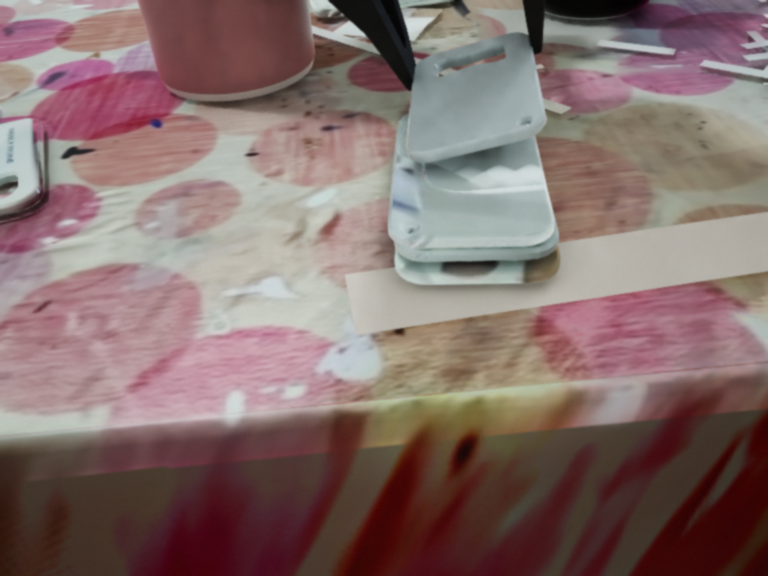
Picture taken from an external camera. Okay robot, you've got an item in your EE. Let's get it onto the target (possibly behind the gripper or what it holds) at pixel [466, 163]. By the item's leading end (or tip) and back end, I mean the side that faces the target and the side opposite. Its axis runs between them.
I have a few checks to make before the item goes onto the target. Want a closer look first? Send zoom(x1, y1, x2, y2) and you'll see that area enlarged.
zoom(310, 0, 690, 380)
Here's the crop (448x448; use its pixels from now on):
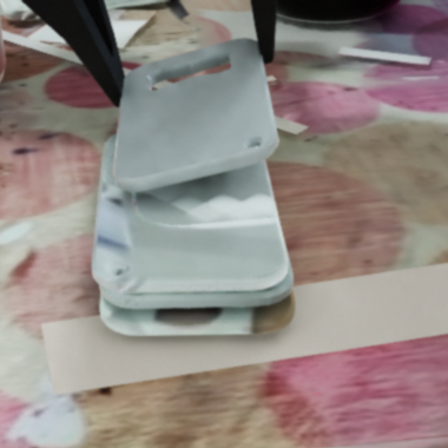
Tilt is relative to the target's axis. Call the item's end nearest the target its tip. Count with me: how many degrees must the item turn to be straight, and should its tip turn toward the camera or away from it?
2 degrees, toward the camera.
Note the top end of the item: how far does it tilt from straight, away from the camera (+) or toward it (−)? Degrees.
-2°
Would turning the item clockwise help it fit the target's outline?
No.
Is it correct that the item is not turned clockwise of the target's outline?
No
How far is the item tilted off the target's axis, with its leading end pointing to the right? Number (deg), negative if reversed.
+14
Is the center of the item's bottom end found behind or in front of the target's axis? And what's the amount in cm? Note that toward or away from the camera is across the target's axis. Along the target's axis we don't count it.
2.99 cm behind
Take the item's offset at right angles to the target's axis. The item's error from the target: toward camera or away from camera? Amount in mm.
Away from camera, 29.9 mm.
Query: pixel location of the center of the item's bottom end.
[193, 115]
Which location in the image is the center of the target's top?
[184, 192]
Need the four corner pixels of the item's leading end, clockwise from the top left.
[125, 81], [259, 44], [282, 159], [114, 200]
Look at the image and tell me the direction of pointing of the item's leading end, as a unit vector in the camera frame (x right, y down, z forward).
[0.31, 0.72, 0.62]
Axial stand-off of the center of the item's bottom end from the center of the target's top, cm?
0.90 cm
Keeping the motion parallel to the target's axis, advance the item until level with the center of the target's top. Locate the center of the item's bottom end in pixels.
[193, 142]
